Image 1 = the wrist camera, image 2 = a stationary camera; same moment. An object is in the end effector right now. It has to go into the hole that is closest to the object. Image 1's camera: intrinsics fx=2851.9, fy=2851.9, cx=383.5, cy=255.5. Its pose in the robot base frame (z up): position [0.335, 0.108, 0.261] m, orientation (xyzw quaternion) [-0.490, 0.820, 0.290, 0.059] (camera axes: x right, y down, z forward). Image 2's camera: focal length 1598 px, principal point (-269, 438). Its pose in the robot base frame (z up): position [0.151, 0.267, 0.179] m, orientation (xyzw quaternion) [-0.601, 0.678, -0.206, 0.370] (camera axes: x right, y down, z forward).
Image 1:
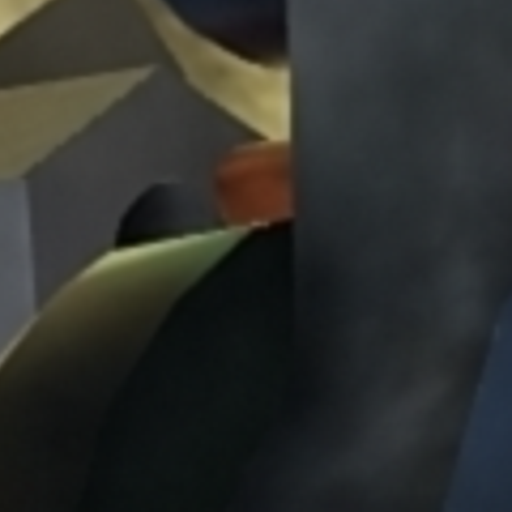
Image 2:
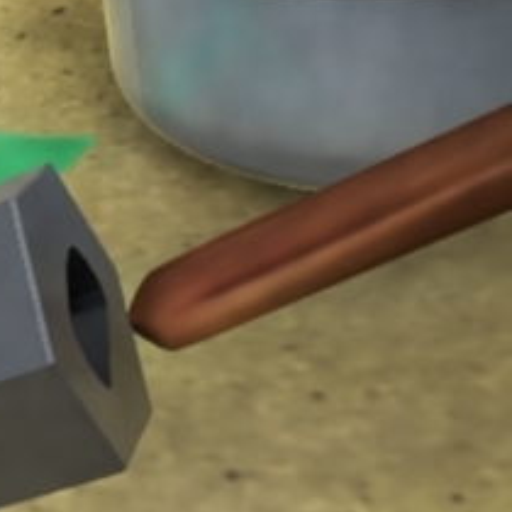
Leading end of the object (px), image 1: (232, 211)
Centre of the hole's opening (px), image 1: (182, 279)
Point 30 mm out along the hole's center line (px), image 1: (423, 262)
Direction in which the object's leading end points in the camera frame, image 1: [-0.62, 0.05, 0.78]
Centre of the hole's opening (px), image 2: (88, 311)
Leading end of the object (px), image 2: (131, 323)
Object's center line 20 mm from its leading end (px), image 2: (297, 248)
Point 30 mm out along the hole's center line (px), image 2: (358, 218)
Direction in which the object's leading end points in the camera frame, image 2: [-0.78, 0.37, 0.50]
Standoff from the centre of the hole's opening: 3 mm
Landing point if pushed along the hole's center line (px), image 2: (110, 330)
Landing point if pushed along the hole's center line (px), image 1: (213, 213)
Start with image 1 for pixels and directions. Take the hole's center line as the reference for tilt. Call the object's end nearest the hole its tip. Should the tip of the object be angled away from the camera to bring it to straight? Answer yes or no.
no
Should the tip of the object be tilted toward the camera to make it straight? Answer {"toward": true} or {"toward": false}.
{"toward": true}
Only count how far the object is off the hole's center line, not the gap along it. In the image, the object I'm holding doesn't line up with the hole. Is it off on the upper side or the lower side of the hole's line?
upper
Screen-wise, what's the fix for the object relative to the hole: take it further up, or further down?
Take it further down on the screen.
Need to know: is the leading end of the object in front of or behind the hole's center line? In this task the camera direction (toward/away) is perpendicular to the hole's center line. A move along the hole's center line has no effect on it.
Behind
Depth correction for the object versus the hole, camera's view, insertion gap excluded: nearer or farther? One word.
nearer
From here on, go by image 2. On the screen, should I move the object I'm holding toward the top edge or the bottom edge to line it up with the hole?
top
